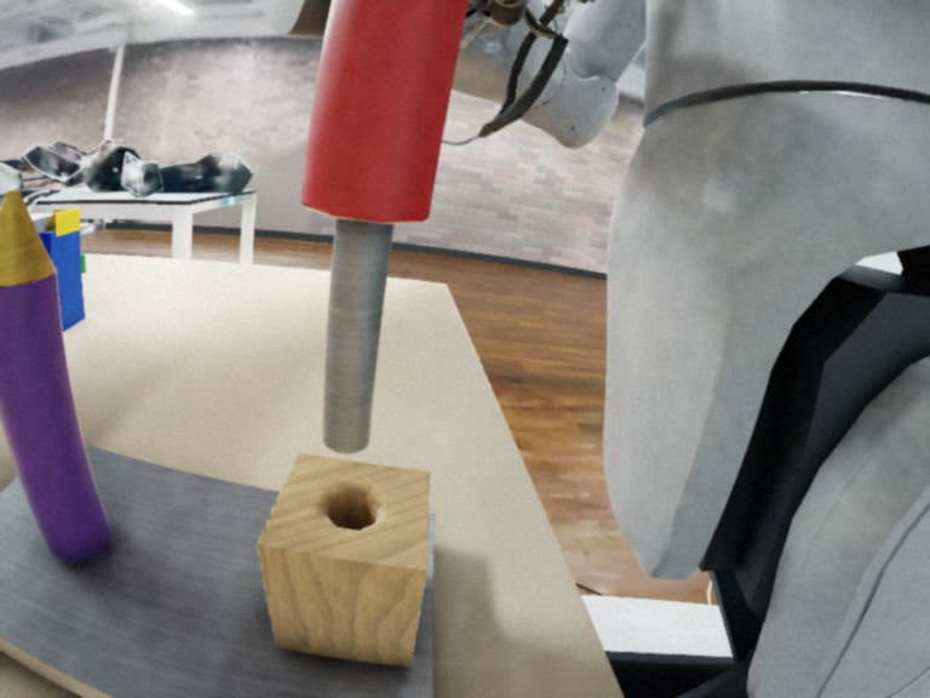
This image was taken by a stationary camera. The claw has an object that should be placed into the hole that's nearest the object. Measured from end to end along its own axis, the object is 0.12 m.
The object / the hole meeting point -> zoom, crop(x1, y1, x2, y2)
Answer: crop(220, 300, 550, 630)
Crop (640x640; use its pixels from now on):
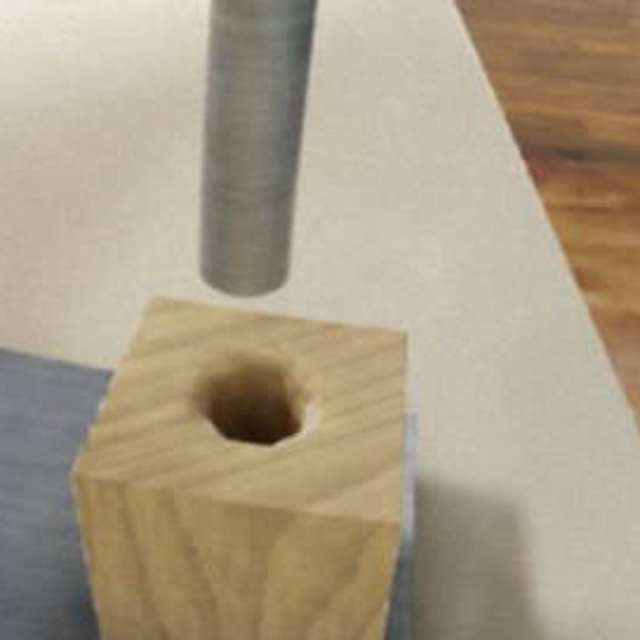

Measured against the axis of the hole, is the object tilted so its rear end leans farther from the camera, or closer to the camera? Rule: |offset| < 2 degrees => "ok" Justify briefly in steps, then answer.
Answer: If it were straight, the object would be seen about 57° from end-on
It's seen about 53° from end-on
Its rear end leans 57 - 53 = 4° closer to the camera, so its lower end points farther from the camera
=> closer

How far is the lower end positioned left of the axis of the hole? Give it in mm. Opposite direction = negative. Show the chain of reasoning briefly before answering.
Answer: Lower end at x=243, y=273, hole at x=257, y=396
Gap along the axis ≈ 14.9 mm
Pushed straight in, it lands at x=239, y=395
Its miss has a component of 17.4 px left
Scale that way ≈ 9.89 px/mm
Offset = 17.4 / 9.89 = 1.8 mm
=> 1.8

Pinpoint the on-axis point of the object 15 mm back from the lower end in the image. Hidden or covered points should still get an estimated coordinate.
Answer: x=252, y=128

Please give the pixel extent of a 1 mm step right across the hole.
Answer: 9.9

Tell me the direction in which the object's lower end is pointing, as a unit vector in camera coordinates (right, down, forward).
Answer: [-0.18, 0.90, 0.40]

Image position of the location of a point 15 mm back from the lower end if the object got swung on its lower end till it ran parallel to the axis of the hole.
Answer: x=251, y=123

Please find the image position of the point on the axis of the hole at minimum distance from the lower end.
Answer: x=262, y=274
